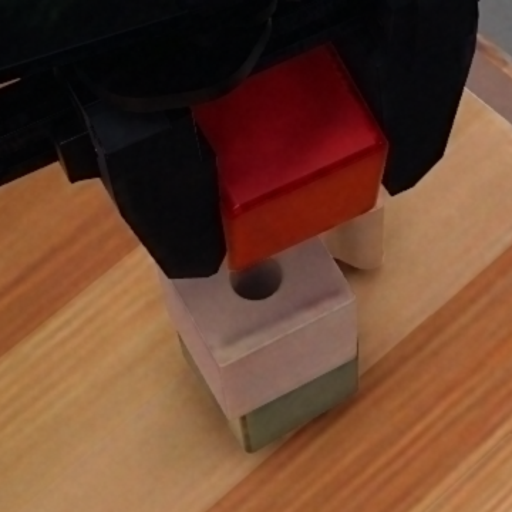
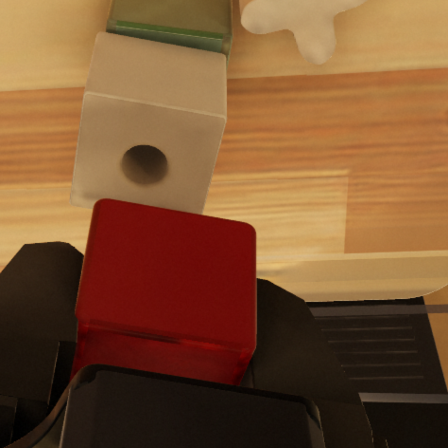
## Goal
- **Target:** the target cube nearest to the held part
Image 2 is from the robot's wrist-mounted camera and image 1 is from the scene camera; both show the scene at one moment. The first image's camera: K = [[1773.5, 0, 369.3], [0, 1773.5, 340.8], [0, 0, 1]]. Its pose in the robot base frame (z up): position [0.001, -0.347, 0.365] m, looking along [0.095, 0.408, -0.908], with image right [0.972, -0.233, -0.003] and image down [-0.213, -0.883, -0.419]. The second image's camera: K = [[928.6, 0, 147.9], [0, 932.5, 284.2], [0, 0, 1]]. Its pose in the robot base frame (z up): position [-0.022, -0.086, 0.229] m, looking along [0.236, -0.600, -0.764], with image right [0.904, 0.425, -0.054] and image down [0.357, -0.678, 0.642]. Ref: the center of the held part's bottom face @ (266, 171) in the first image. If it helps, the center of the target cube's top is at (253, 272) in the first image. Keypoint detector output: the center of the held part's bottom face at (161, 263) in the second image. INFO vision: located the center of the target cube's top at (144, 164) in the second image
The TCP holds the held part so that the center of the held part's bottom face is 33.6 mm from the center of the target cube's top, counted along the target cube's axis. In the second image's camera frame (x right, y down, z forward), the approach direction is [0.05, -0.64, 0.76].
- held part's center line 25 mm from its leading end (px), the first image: (269, 112)
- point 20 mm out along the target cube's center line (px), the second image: (139, 218)
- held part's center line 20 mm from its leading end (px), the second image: (154, 347)
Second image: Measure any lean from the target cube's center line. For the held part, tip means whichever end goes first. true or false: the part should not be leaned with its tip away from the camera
false
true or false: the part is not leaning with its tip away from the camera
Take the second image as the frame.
true
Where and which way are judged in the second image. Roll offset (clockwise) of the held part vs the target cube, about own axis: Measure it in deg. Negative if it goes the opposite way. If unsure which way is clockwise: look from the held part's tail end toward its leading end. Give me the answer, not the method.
1
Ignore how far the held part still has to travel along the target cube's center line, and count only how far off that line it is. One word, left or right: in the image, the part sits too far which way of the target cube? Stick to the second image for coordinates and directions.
right
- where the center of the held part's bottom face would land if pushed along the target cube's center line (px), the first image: (275, 258)
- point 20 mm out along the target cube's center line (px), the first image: (246, 222)
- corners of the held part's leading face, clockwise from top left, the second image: (96, 192), (257, 221), (218, 324), (76, 300)
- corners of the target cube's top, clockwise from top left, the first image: (149, 247), (287, 180), (359, 297), (218, 368)
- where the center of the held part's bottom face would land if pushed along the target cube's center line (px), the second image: (168, 165)
